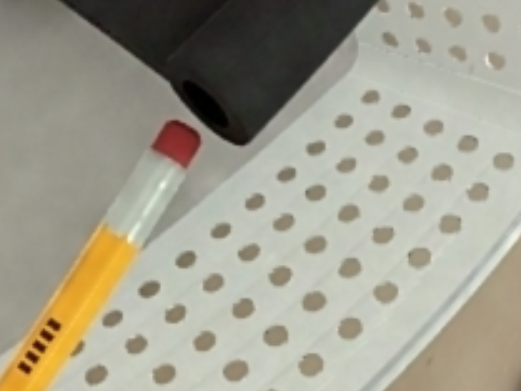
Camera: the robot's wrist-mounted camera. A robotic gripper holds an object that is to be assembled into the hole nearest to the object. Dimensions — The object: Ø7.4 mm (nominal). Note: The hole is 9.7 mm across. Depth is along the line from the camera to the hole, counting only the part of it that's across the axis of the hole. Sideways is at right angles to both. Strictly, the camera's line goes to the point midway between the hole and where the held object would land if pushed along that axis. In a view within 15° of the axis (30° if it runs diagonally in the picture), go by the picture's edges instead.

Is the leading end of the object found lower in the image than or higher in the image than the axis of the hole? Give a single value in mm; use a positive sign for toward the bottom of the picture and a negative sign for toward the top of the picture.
0.6
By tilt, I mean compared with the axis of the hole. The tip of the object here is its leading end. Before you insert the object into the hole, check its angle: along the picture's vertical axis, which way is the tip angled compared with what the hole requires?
Up
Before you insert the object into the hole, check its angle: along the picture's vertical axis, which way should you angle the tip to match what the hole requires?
Down
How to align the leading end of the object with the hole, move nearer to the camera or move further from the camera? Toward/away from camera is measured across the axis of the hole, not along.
nearer
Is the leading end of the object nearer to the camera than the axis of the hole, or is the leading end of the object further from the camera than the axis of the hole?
further
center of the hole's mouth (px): (205, 104)
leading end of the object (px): (187, 127)
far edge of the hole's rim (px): (199, 110)
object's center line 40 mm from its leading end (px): (48, 345)
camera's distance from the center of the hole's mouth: 10.8 cm
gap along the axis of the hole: 3.3 mm
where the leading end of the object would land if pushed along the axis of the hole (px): (201, 113)
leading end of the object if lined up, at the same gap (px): (190, 119)
